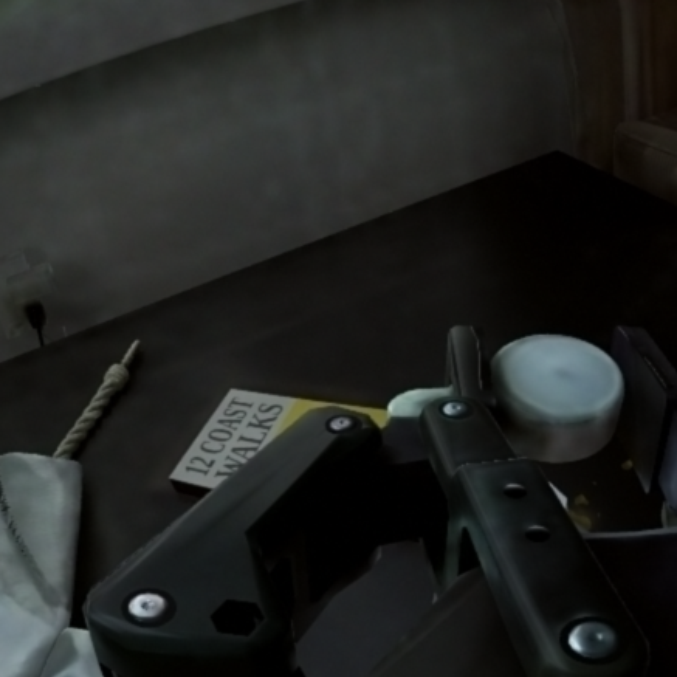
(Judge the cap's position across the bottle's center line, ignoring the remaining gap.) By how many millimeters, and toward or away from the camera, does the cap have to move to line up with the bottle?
1.6 mm away from the camera.

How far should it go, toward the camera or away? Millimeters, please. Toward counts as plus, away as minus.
-1.6 mm

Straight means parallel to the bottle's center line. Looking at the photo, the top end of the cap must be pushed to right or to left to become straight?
left

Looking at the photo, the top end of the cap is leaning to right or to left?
right

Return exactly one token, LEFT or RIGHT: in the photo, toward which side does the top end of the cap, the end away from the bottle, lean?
RIGHT

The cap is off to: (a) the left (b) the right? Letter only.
b

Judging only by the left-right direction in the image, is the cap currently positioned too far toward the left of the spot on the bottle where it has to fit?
No

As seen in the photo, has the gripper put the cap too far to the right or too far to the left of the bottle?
It has put it too far to the right.
